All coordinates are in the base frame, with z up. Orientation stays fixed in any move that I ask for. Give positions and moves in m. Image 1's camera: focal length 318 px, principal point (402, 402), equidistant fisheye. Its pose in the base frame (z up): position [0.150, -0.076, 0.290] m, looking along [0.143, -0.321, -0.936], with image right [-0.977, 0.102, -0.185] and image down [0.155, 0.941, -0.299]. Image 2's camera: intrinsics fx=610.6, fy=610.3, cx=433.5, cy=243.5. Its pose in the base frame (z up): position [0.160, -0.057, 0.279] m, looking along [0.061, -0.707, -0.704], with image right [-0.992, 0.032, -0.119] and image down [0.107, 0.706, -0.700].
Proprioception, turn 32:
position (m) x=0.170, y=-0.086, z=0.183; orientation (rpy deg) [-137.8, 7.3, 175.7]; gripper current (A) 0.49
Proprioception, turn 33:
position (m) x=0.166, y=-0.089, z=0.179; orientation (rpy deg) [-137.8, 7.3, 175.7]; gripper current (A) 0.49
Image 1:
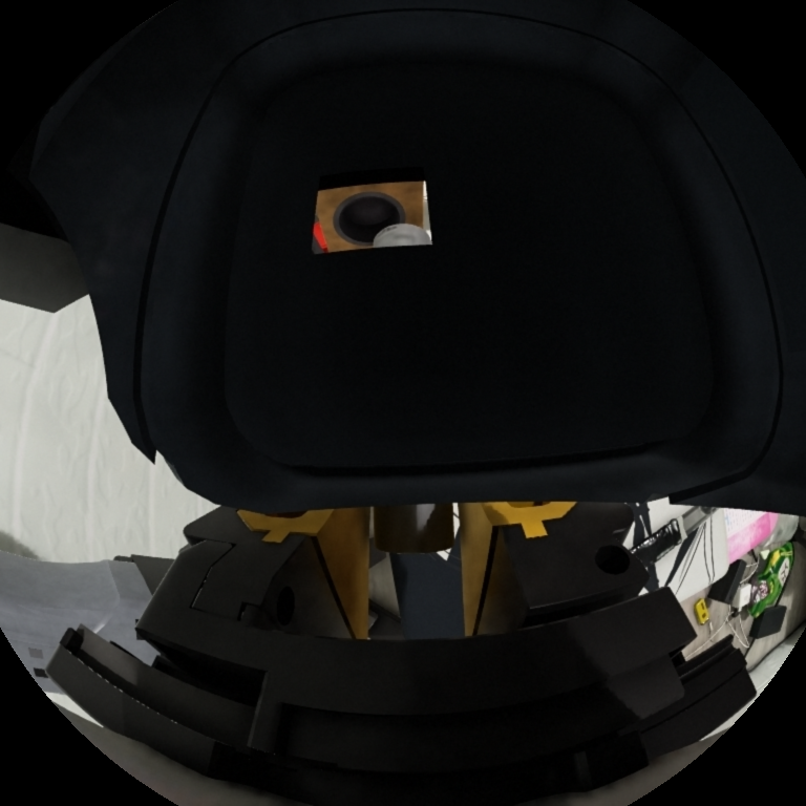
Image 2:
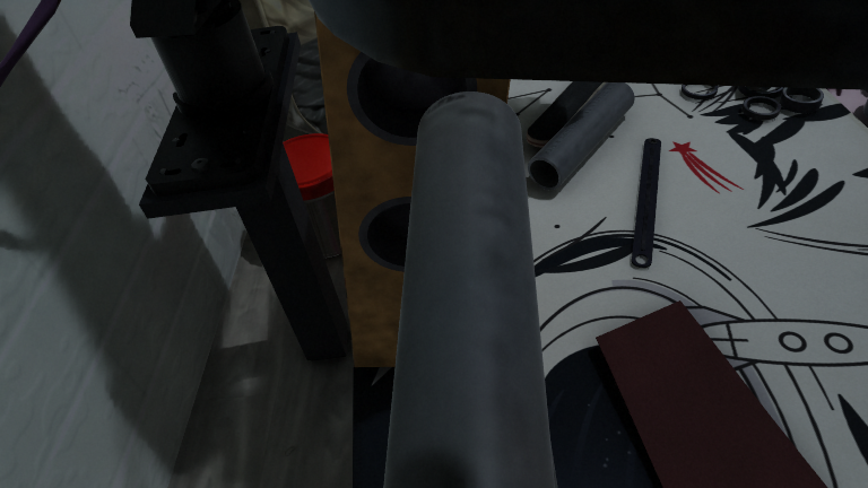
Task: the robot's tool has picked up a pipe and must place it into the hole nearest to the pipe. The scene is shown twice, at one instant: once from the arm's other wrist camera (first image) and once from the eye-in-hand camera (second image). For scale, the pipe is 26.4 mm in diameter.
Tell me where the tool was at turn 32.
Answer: x=0.170, y=-0.086, z=0.183

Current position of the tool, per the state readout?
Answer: x=0.166, y=-0.089, z=0.179

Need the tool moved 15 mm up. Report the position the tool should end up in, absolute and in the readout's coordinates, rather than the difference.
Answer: x=0.166, y=-0.089, z=0.194

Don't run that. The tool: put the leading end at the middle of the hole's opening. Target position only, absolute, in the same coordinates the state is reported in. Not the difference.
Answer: x=0.180, y=-0.111, z=0.180

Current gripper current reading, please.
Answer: 0.49 A
